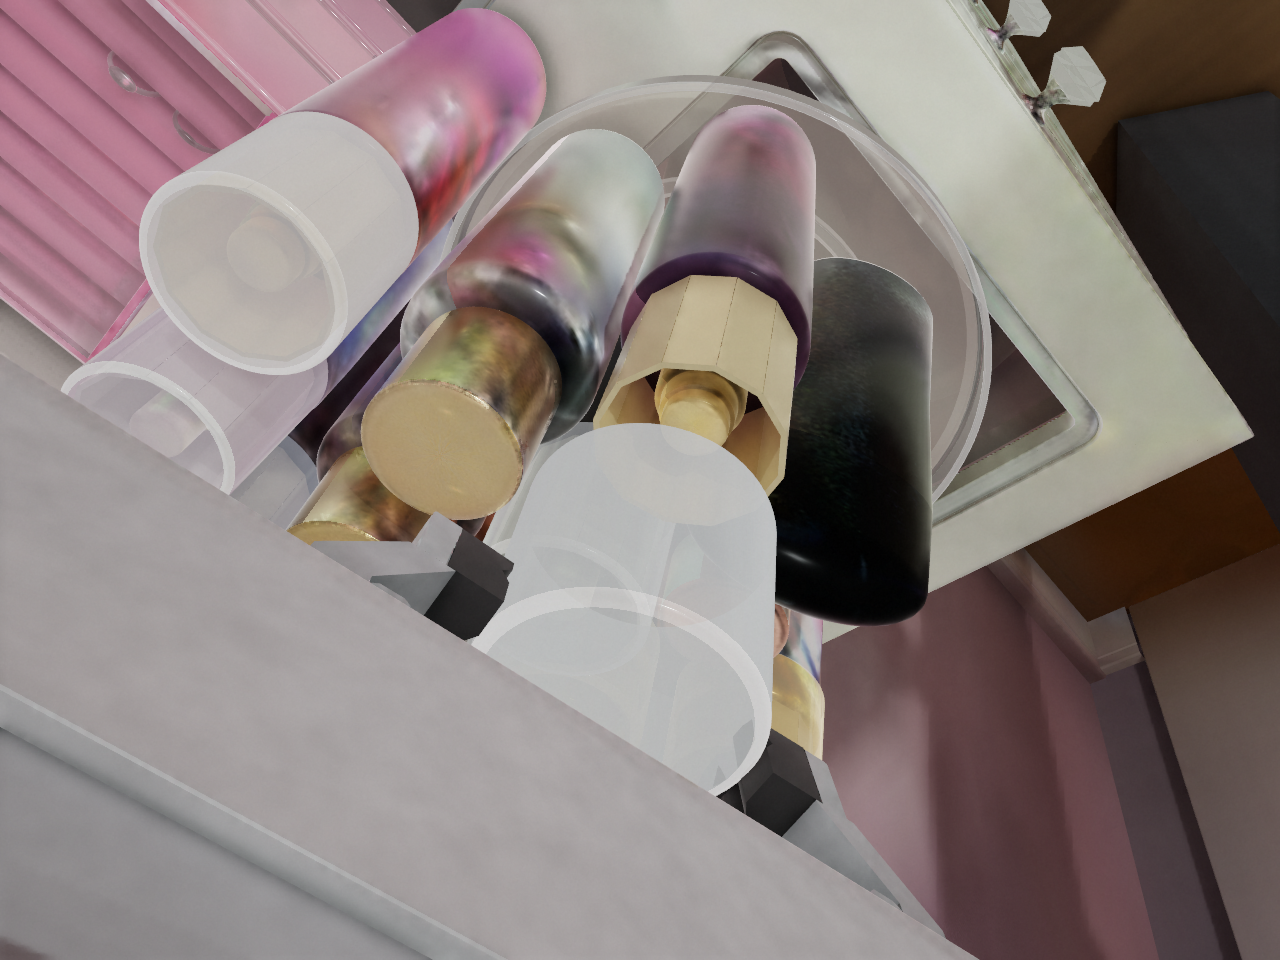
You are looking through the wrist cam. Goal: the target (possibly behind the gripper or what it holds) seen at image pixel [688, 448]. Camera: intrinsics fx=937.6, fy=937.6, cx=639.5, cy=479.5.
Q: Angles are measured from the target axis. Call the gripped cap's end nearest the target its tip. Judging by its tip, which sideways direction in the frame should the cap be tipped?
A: Right
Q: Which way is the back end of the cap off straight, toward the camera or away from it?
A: Toward the camera, by 3°.
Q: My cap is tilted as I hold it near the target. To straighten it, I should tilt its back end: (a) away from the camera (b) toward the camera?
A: a
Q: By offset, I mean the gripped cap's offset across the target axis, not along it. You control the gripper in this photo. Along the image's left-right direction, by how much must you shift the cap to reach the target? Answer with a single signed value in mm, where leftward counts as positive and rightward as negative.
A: -3 mm
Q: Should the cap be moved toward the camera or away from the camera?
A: toward the camera
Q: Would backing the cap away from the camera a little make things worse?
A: Yes
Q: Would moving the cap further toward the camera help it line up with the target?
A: Yes
